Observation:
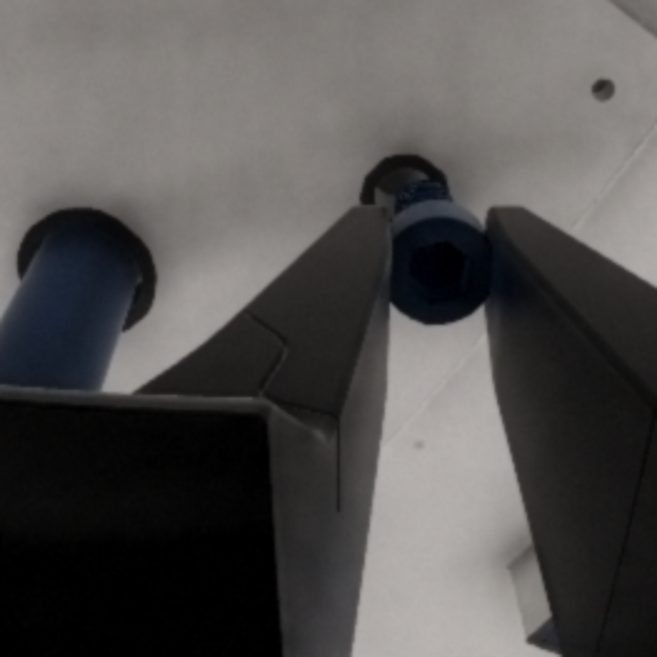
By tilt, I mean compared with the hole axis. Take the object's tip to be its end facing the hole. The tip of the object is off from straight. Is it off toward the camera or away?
away
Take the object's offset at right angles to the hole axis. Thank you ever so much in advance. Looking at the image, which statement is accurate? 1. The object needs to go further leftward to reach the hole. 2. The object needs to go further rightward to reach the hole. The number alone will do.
1
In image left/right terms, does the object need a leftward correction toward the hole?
Yes
